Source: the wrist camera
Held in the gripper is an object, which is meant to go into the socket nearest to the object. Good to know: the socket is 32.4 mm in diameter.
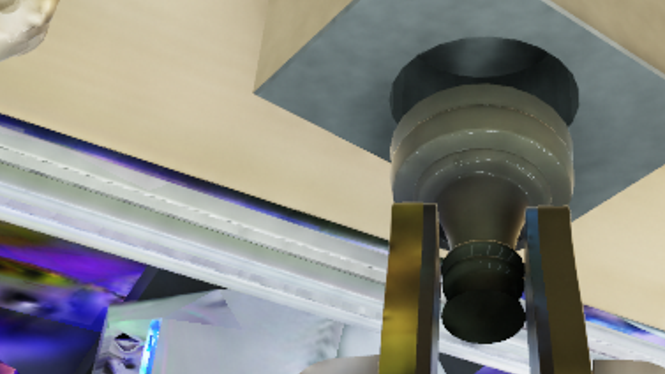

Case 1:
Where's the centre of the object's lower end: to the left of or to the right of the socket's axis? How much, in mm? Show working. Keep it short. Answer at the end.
Leading end at [481, 154], socket at [484, 102]
Gap along the axis ≈ 7.4 mm
Pushed straight in, it lands at [480, 120]
Its miss has a component of 3.8 px to the left
Scale that way ≈ 5.79 px/mm
Offset = 3.8 / 5.79 = 0.7 mm
So: 0.7 mm left
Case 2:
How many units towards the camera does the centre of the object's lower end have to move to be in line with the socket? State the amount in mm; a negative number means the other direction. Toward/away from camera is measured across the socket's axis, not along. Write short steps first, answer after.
Leading end at [481, 154], socket at [484, 102]
Gap along the axis ≈ 7.4 mm
Pushed straight in, it lands at [480, 120]
Its miss has a component of 17.4 px further from the camera
Scale that way ≈ 3.75 px/mm
Offset = 17.4 / 3.75 = 4.6 mm
So: 4.6
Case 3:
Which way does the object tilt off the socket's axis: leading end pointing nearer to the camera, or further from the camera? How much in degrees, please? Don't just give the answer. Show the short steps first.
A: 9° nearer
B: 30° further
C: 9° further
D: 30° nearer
If it were straight, the object would be seen about 52° from end-on
It's seen about 43° from end-on
Its rear end leans 52 - 43 = 9° nearer to the camera, so its leading end points further from the camera
So: C
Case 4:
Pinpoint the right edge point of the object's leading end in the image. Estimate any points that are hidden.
[573, 152]
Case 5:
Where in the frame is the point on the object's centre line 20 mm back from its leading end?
[482, 242]
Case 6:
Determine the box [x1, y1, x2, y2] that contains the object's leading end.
[389, 83, 572, 217]
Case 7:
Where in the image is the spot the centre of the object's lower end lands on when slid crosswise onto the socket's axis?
[485, 136]
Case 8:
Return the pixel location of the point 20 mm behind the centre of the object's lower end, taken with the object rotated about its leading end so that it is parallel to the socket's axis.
[483, 254]
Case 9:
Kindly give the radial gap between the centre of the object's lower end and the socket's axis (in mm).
4.7
